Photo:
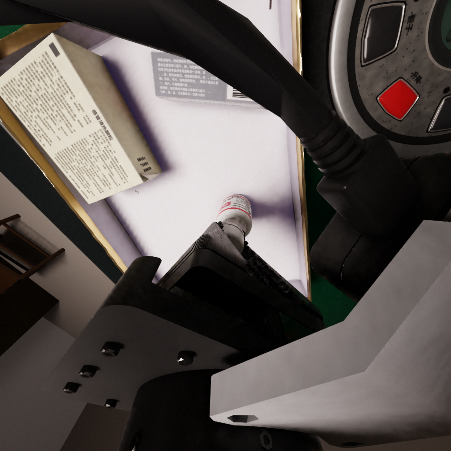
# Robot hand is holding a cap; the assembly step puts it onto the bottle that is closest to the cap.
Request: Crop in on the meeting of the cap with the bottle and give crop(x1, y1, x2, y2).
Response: crop(190, 180, 290, 280)
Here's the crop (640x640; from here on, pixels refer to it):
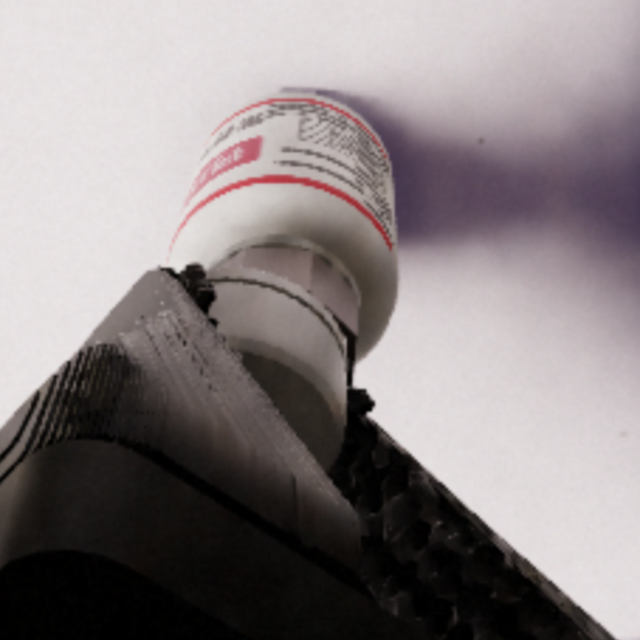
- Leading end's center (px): [235, 356]
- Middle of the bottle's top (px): [271, 359]
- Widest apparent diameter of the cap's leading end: 223 px
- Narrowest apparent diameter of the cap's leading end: 171 px
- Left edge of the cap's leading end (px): [124, 342]
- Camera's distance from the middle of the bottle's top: 14.7 cm
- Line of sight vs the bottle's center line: 35°
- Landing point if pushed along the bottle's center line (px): [237, 342]

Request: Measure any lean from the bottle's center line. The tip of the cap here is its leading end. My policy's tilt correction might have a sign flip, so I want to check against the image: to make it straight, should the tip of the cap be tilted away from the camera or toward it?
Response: The tip should be tilted away from the camera.

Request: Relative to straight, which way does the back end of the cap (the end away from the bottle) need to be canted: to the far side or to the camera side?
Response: Camera side

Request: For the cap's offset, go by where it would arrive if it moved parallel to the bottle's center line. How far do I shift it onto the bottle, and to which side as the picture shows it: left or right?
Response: 5.0 mm to the right

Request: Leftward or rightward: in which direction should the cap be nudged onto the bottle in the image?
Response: Rightward

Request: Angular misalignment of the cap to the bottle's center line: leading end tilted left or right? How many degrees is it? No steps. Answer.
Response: 2° left

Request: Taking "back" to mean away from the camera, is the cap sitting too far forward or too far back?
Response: too far forward

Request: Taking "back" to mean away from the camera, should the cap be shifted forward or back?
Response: back
